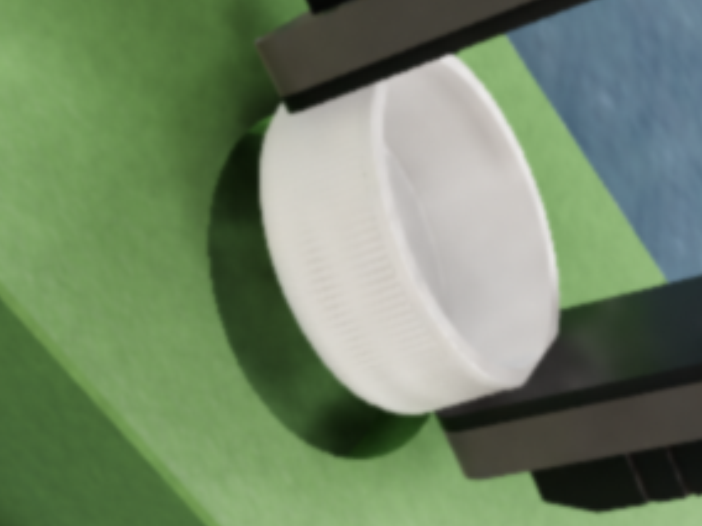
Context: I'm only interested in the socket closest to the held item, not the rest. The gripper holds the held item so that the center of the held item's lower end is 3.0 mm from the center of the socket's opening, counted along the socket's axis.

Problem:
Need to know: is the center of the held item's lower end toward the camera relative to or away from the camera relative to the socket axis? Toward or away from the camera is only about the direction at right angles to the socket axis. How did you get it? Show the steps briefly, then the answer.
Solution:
Leading end at [350, 254], socket at [338, 283]
Gap along the axis ≈ 3.0 mm
Pushed straight in, it lands at [325, 262]
Its miss has a component of 6.2 px toward the camera
Scale that way ≈ 6.9 px/mm
Offset = 6.2 / 6.9 = 0.9 mm
Answer: toward

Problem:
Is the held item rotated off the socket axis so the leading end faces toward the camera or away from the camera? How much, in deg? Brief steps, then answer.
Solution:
If it were straight, the held item would be seen about 51° from end-on
It's seen about 62° from end-on
Its back end leans 62 - 51 = 11° away from the camera, so its leading end points toward the camera
Answer: toward, 11°

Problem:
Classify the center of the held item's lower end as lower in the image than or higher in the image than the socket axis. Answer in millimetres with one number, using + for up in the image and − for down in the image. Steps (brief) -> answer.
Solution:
Leading end at [350, 254], socket at [338, 283]
Gap along the axis ≈ 3.0 mm
Pushed straight in, it lands at [325, 262]
Its miss has a component of 24.2 px up in the image
Scale that way ≈ 10.79 px/mm
Offset = 24.2 / 10.79 = 2.2 mm
Answer: 2.2

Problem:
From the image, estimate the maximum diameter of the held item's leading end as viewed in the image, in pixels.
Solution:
336 px

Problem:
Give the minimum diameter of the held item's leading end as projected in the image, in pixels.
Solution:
159 px

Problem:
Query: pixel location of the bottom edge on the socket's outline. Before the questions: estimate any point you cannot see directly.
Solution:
[390, 453]

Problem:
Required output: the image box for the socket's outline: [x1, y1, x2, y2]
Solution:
[209, 111, 451, 459]

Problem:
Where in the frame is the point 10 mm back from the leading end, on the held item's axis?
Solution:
[443, 221]

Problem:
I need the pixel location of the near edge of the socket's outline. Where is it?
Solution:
[220, 319]

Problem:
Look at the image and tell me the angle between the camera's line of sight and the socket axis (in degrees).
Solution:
50°

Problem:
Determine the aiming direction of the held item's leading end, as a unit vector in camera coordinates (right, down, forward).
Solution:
[-0.87, 0.27, 0.41]
